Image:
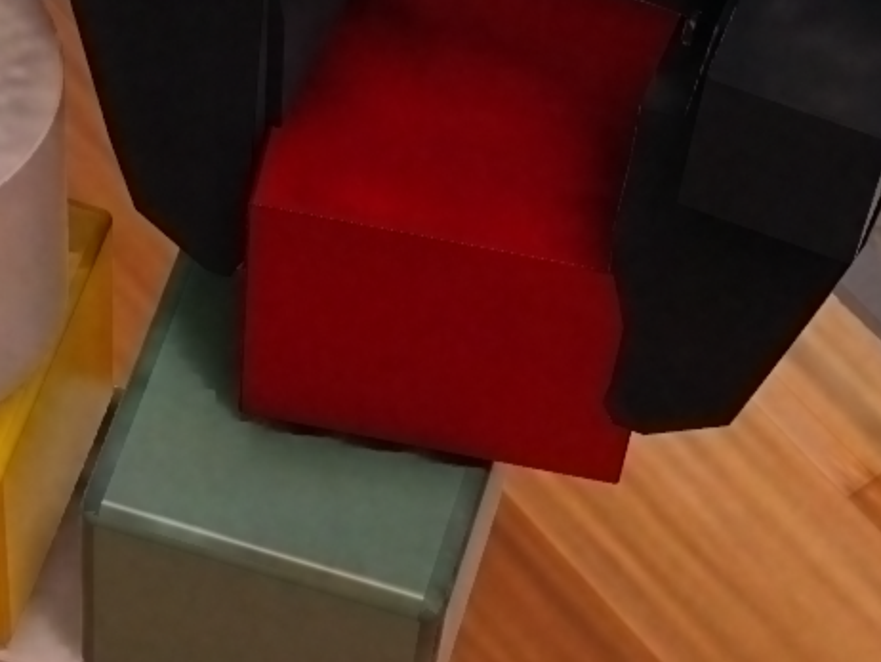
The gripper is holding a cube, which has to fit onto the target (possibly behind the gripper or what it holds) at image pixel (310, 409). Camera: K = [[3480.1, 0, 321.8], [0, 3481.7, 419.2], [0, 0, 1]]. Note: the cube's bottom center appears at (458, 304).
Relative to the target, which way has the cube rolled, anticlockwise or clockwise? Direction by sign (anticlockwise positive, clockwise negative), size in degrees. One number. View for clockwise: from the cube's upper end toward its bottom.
6

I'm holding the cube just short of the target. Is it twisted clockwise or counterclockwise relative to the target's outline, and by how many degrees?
Counterclockwise, 6 degrees.

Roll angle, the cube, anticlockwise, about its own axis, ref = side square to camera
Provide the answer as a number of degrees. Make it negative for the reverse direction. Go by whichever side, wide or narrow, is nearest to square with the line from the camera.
-3

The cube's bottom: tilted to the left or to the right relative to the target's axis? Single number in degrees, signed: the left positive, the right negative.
0

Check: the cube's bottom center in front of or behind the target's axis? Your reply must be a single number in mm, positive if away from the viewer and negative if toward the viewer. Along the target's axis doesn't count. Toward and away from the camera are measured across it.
11

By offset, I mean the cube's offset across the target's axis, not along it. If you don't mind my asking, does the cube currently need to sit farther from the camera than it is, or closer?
closer

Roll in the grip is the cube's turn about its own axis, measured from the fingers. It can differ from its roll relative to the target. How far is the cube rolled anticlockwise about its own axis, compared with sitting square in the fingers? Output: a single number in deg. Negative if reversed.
11

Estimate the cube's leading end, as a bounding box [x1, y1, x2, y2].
[238, 132, 669, 486]

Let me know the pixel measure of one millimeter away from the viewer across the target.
10.6

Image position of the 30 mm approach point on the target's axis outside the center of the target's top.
(330, 196)

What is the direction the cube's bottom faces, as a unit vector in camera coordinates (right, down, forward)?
[-0.05, 0.53, 0.85]

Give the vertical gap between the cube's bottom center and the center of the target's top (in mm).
2

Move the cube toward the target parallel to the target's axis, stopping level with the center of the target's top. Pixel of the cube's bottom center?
(457, 314)

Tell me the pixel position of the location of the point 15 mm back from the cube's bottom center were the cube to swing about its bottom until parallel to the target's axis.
(475, 199)

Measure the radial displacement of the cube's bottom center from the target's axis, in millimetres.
15
